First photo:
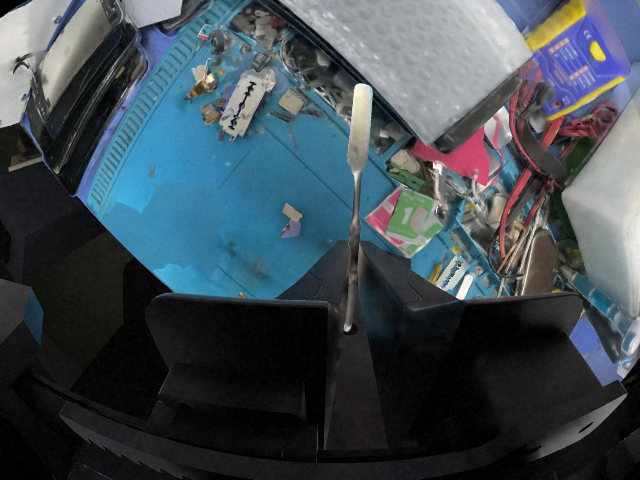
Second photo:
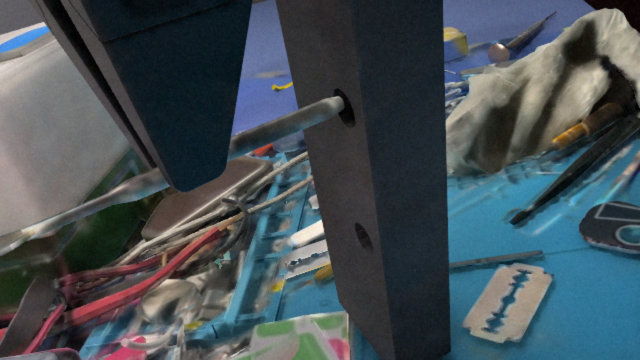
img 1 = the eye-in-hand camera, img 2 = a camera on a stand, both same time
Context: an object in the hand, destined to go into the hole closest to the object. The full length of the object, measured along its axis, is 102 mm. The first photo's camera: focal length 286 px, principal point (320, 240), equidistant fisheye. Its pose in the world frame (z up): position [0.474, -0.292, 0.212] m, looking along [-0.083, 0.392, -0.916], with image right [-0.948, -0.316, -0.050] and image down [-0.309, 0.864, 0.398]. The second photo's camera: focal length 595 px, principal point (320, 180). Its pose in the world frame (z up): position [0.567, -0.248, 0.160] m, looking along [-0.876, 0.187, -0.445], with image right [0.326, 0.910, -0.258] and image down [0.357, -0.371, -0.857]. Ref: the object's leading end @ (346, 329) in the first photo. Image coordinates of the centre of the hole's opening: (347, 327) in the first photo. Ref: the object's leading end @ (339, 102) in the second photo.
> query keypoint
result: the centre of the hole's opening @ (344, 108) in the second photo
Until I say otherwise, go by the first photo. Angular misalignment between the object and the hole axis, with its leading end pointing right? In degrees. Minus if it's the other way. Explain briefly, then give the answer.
Leading end at (346, 329)
50 mm back along its center line: (355, 230)
If it were straight, that would be at (381, 230)
The difference has a component of 24.3 px left
At about 2.66 px/mm, that's 24.3 / 2.66 = 9.1 mm
Its rear end leans asin(9.1 / 50) = 10° that way, so its leading end points right
Answer: 10
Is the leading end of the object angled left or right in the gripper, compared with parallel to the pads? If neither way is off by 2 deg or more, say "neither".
neither
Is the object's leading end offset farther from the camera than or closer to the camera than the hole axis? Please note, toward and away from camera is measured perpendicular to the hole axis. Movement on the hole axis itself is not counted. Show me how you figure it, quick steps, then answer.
The first photo: leading end at (346, 329), hole at (347, 327)
The second photo: leading end at (339, 102), hole at (344, 108)
Let g be the gap along the axis, d the offset away from the first photo's camera, and s the offset to the right in the first photo
s ≈ -0.2 mm
In the first photo it looks -0.7 mm out along the axis: 0.78 g + 0.63 d = -0.7
In the second photo it looks -1.7 mm across the axis (down is positive): 0.8 d - 0.6 s = -1.7
Solving: g = 0.9 mm, d = -2.3 mm
Answer: Closer
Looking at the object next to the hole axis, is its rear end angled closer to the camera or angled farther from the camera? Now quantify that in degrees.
6 deg closer
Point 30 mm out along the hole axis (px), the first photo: (366, 274)
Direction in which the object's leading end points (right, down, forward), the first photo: [-0.01, 0.89, 0.45]
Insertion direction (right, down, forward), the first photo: [-0.22, 0.89, 0.40]
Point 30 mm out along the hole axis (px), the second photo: (229, 158)
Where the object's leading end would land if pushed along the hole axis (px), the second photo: (343, 101)
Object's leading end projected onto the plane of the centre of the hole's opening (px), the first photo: (346, 330)
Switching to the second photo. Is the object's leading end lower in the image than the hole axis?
No
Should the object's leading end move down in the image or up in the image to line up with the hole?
Down
